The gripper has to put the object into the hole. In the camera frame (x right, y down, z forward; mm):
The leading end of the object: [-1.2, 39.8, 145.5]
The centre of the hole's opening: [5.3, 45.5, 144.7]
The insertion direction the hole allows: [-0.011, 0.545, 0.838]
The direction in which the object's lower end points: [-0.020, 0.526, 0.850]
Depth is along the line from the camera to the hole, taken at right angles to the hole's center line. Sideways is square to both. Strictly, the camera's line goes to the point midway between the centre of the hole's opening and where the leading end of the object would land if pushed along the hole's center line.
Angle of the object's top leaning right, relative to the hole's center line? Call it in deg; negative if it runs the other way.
1

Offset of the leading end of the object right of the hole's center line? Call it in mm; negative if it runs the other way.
-6.9

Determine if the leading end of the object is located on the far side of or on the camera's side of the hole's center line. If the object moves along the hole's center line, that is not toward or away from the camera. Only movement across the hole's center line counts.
Far side

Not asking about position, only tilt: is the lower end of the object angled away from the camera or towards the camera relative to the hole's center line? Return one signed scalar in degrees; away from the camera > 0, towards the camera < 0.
1
